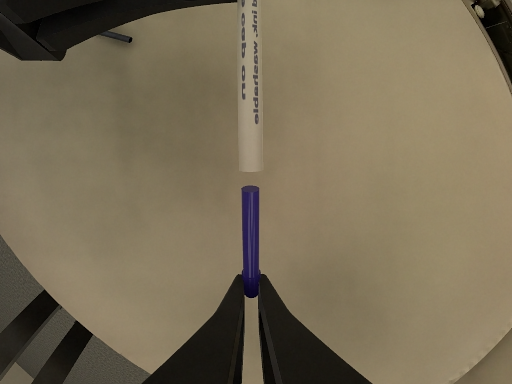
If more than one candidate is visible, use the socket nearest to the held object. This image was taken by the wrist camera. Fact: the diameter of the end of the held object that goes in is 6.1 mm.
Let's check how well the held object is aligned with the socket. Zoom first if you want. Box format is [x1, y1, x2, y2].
[190, 160, 320, 290]
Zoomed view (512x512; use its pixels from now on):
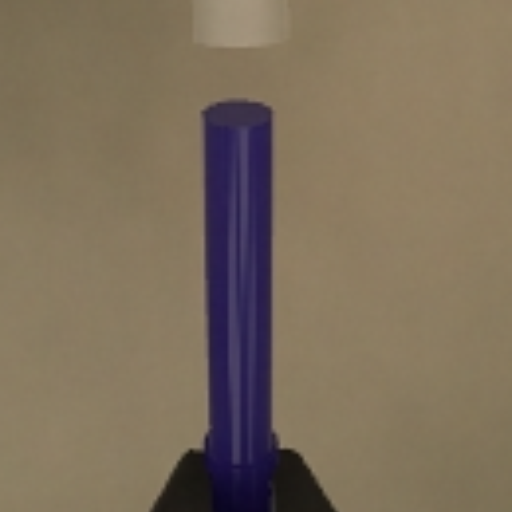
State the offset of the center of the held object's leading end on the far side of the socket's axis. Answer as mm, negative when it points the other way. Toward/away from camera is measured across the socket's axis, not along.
-3.9
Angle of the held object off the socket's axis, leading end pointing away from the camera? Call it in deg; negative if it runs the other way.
-9
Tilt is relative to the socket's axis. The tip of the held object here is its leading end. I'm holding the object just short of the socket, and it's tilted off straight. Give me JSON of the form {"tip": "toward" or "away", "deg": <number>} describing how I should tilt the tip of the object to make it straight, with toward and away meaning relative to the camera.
{"tip": "away", "deg": 9}
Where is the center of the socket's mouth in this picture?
(240, 39)
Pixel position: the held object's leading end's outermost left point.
(201, 113)
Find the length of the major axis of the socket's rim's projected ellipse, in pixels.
79 px
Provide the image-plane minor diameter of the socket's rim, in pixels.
12 px
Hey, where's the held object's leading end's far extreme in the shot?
(237, 99)
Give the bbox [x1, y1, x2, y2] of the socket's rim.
[201, 33, 280, 45]
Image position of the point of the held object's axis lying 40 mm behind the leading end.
(241, 467)
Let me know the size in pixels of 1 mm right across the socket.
11.6
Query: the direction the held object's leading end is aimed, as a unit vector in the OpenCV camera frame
[0.00, -0.92, -0.40]
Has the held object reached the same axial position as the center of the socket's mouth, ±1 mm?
No
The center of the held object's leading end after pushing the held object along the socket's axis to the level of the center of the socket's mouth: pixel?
(236, 46)
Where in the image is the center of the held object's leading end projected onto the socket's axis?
(241, 102)
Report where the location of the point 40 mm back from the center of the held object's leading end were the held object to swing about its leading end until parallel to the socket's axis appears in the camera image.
(246, 508)
